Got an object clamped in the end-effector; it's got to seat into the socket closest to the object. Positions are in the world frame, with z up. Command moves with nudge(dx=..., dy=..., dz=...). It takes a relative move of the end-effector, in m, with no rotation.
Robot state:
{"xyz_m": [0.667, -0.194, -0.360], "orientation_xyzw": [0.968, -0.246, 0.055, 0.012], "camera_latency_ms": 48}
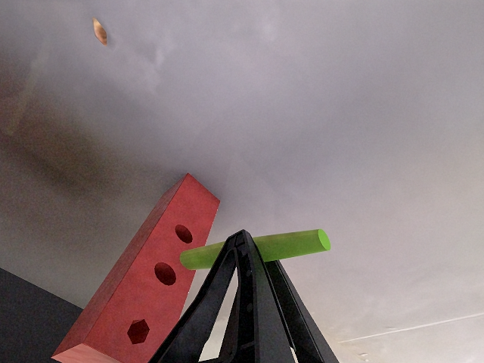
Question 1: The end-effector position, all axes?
[0.667, -0.194, -0.360]
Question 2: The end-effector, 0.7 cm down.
nudge(dx=0.000, dy=0.000, dz=-0.007)
